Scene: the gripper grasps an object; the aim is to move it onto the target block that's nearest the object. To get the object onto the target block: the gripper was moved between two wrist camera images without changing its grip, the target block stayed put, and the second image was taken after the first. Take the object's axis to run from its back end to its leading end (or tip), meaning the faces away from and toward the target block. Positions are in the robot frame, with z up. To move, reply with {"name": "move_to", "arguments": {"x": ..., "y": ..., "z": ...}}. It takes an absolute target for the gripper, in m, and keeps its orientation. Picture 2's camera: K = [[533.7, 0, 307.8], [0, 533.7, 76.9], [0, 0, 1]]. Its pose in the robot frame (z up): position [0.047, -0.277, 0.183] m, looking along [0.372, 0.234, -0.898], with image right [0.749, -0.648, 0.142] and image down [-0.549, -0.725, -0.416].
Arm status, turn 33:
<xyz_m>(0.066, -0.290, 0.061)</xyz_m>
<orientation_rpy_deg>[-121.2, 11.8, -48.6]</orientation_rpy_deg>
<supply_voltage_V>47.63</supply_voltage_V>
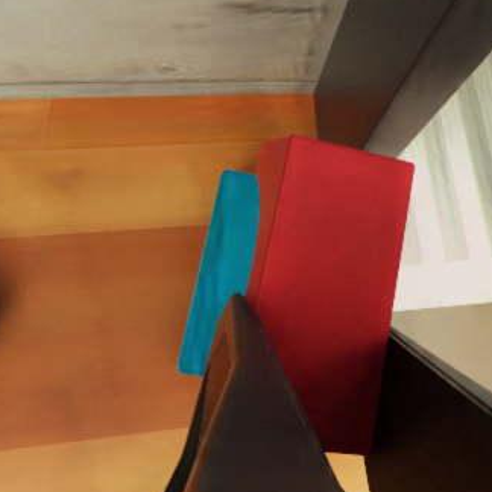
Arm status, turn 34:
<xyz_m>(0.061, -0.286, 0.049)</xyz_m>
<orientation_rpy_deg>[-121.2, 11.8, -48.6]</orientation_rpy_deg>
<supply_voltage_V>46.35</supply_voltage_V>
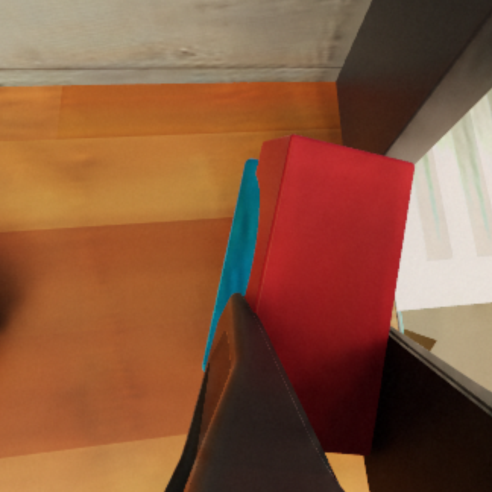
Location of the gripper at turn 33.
(0.066, -0.290, 0.061)
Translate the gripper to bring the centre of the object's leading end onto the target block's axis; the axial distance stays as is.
{"name": "move_to", "arguments": {"x": 0.060, "y": -0.283, "z": 0.049}}
